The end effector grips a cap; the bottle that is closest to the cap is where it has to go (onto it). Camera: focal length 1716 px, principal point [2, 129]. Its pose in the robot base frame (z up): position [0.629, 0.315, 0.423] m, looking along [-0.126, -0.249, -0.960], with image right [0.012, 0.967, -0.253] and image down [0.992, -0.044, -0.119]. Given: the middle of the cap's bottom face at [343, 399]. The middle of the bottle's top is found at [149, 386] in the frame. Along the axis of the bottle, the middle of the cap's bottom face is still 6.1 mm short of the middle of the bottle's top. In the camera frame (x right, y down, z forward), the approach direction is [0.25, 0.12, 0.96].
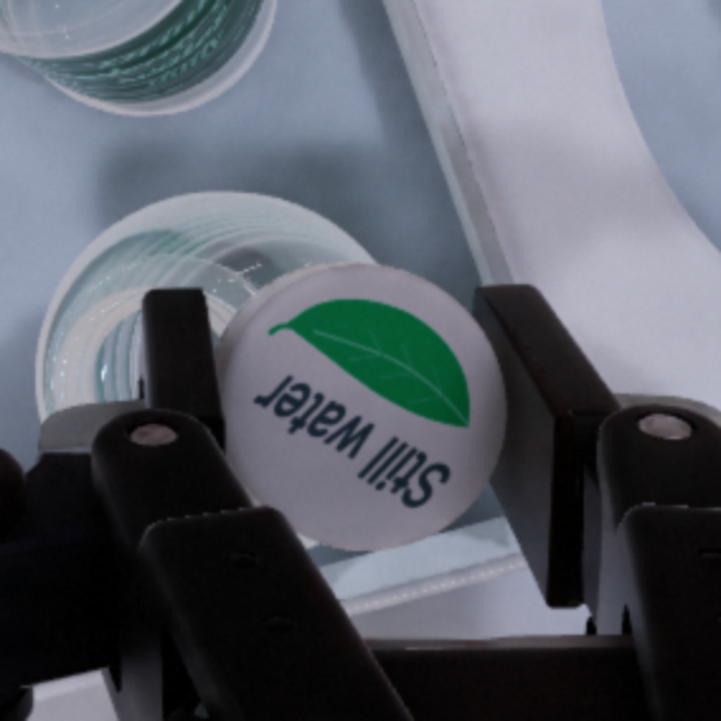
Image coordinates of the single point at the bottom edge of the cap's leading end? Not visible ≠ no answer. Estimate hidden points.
[346, 539]

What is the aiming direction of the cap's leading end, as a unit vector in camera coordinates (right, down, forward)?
[0.04, 0.11, 0.99]

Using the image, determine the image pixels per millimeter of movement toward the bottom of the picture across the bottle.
8.0

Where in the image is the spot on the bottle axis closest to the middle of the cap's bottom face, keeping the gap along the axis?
[141, 387]

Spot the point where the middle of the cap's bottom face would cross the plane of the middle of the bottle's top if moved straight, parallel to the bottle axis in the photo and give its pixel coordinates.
[346, 398]

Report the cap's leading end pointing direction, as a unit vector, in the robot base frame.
[-0.02, -0.21, -0.98]

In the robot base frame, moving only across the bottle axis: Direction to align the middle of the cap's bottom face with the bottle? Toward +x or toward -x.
-x

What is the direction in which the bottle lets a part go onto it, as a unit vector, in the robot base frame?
[0.00, 0.00, -1.00]

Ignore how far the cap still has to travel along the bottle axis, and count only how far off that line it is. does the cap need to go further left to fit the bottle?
yes

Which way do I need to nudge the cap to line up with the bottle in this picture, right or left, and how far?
Left, 24 mm

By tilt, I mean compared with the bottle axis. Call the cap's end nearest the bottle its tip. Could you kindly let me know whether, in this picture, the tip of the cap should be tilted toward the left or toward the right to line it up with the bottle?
The tip should be tilted toward the right.

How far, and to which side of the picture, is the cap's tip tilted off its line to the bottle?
12.1° to the left

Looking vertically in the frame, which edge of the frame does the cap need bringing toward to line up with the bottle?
The top edge

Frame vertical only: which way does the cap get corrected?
Toward the top

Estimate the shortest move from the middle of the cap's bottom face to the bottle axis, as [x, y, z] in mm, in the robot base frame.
[-1.6, -24.4, 0.0]

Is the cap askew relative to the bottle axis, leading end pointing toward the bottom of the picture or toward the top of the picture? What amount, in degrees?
1.0° up

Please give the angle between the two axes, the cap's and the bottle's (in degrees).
12.2
